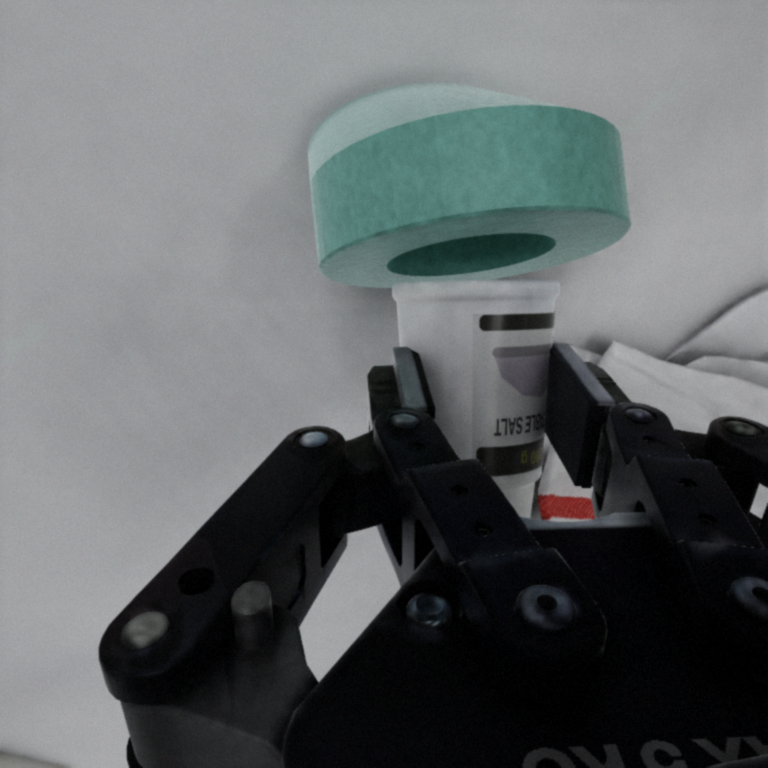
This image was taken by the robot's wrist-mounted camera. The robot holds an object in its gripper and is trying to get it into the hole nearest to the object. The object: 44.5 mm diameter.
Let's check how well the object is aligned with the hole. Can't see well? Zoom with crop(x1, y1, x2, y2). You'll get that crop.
crop(300, 180, 640, 520)
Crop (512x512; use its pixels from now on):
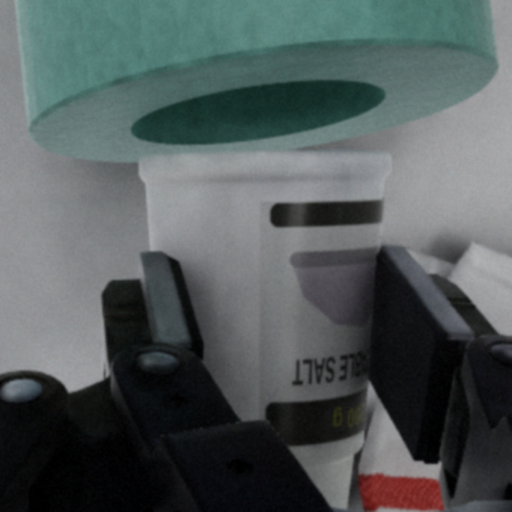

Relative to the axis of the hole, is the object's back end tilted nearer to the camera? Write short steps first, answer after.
If it were straight, the object would be seen about 80° from end-on
It's seen about 89° from end-on
Its back end leans 89 - 80 = 9° further from the camera, so its leading end points nearer to the camera
So: No

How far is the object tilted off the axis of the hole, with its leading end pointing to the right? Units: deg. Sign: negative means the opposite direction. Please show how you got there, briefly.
Leading end at (263, 151)
30 mm back along its center line: (260, 317)
If it were straight, that would be at (281, 319)
The difference has a component of 21.1 px to the left
At about 5.61 px/mm, that's 21.1 / 5.61 = 3.8 mm
Its back end leans asin(3.8 / 30) = 7° that way, so its leading end points to the right
So: 7

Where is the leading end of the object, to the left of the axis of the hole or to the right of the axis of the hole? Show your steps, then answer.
Leading end at (263, 151), hole at (255, 116)
Gap along the axis ≈ 6.4 mm
Pushed straight in, it lands at (259, 116)
Its miss has a component of 3.4 px to the right
Scale that way ≈ 5.68 px/mm
Offset = 3.4 / 5.68 = 0.6 mm
So: Right

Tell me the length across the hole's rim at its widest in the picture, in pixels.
257

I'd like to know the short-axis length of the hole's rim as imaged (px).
54

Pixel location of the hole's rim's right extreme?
(385, 98)

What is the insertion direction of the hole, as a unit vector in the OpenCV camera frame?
[-0.11, -0.99, 0.02]

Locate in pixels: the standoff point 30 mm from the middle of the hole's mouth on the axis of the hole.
(274, 283)

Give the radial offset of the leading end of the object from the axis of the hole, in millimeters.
0.6
